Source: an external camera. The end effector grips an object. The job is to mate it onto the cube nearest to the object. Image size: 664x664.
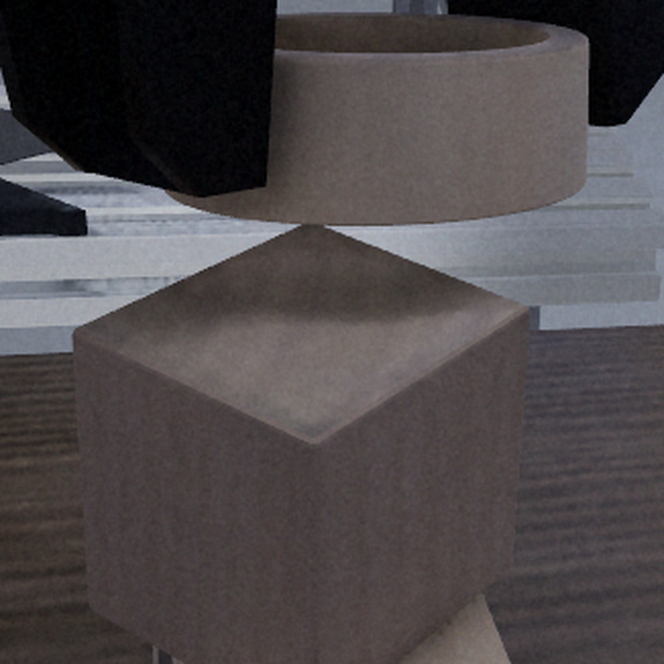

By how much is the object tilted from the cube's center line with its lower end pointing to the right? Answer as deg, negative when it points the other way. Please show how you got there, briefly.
Lower end at (381, 180)
10 mm back along its center line: (380, 82)
If it were straight, that would be at (383, 89)
The difference has a component of 2.5 px to the left
At about 10.24 px/mm, that's 2.5 / 10.24 = 0.2 mm
Its back end leans asin(0.2 / 10) = 1° that way, so its lower end points to the right
=> +1

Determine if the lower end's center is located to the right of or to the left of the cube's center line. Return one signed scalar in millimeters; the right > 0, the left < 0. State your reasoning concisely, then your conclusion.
Lower end at (381, 180), cube at (311, 314)
Gap along the axis ≈ 5.2 mm
Pushed straight on, it lands at (380, 225)
Its miss has a component of 67.4 px to the right
Scale that way ≈ 10.55 px/mm
Offset = 67.4 / 10.55 = 6.4 mm
=> +6.4

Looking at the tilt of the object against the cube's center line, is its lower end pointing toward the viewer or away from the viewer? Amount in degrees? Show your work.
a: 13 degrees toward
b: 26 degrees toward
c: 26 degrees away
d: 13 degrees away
If it were straight, the object would be seen about 65° from end-on
It's seen about 78° from end-on
Its back end leans 78 - 65 = 13° away from the viewer, so its lower end points toward the viewer
=> a

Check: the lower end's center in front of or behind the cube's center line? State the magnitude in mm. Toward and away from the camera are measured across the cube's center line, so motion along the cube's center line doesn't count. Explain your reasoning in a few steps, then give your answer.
Lower end at (381, 180), cube at (311, 314)
Gap along the axis ≈ 5.2 mm
Pushed straight on, it lands at (380, 225)
Its miss has a component of 89.1 px away from the viewer
Scale that way ≈ 4.89 px/mm
Offset = 89.1 / 4.89 = 18.2 mm
=> 18.2 mm behind

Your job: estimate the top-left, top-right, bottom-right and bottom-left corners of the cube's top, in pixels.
(67, 324), (311, 214), (535, 306), (311, 445)

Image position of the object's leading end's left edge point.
(163, 183)

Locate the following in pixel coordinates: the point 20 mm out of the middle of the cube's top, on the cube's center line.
(311, 114)

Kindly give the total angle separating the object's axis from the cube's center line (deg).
14
